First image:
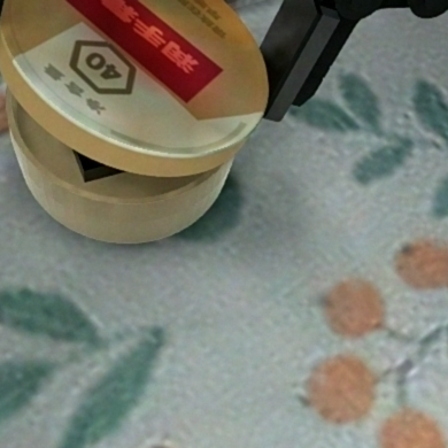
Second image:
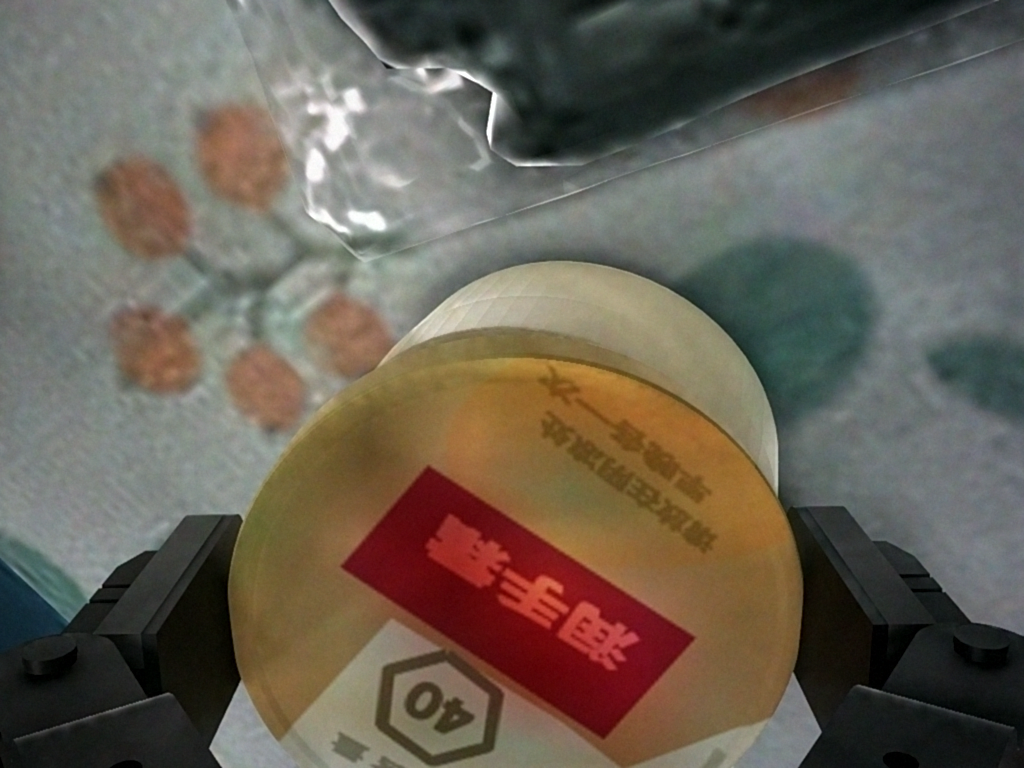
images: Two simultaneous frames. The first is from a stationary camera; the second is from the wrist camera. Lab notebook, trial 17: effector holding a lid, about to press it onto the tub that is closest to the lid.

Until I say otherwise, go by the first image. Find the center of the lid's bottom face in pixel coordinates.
[130, 68]
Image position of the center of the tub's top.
[126, 99]
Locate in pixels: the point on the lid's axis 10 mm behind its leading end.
[142, 40]
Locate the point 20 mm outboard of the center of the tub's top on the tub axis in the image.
[127, 53]
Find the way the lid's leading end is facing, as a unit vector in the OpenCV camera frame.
[-0.39, 0.48, 0.79]
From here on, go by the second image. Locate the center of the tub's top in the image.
[536, 533]
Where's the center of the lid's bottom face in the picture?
[515, 588]
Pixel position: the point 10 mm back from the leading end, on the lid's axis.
[515, 629]
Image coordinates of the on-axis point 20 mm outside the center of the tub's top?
[495, 623]
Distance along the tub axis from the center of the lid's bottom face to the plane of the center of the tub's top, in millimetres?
13 mm
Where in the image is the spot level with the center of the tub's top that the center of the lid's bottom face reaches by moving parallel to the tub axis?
[541, 531]
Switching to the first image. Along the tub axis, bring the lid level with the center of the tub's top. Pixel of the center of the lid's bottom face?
[129, 97]
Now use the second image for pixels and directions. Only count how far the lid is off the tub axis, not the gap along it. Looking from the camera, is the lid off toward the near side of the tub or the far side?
Near side
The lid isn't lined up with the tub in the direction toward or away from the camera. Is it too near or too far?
Too near
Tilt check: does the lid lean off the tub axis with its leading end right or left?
left
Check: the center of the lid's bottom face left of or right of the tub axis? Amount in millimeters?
right, 1 mm
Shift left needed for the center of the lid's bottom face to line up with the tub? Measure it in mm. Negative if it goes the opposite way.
1
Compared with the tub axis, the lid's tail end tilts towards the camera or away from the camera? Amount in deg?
towards, 14 deg
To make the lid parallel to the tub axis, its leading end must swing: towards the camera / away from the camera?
towards
